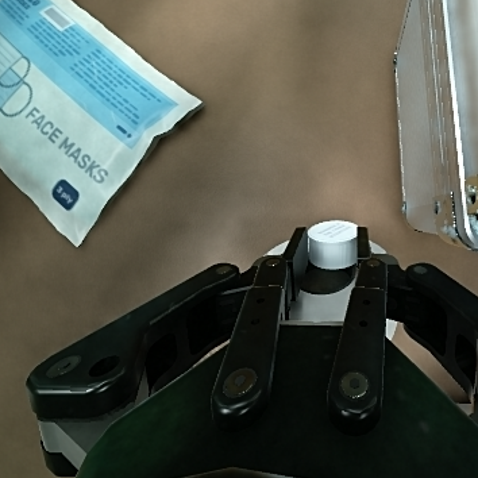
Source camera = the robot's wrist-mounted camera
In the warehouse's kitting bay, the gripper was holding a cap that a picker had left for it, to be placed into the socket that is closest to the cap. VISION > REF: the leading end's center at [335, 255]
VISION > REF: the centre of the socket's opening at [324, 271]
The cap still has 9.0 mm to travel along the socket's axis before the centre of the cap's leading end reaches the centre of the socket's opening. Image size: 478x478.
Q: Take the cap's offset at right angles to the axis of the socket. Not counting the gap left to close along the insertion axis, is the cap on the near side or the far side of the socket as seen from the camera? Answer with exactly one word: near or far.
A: far

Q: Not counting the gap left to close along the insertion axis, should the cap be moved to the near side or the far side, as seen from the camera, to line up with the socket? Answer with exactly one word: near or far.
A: near

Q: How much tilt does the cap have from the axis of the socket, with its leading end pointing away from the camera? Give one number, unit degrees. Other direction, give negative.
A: -7.9

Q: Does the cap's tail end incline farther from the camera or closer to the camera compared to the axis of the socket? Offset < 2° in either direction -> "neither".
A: Farther
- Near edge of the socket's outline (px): [324, 292]
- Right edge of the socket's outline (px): [352, 269]
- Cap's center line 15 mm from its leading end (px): [334, 230]
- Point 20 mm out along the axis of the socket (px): [323, 241]
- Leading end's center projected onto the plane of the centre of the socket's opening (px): [335, 268]
